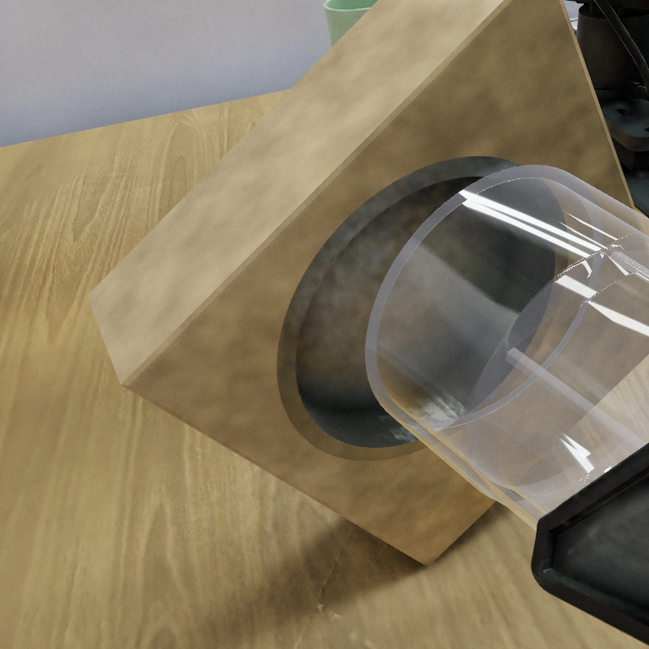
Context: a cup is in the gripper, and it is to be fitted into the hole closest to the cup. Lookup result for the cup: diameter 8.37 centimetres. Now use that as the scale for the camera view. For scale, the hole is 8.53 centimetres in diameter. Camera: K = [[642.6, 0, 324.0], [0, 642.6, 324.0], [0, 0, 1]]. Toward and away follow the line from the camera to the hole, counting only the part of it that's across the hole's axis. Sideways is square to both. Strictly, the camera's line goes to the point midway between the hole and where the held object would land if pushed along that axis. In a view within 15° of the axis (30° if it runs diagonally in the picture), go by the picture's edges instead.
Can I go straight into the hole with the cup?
Not yet. Move the cup 13.5 mm toward the bottom of the picture and 12.2 mm toward the viewer. Then guide it straight in.
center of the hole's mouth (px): (434, 325)
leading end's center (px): (491, 309)
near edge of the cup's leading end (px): (409, 238)
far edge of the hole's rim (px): (505, 378)
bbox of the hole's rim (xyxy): [295, 177, 554, 447]
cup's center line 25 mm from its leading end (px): (555, 354)
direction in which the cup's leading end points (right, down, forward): [-0.46, -0.48, 0.75]
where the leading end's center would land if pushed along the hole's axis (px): (487, 306)
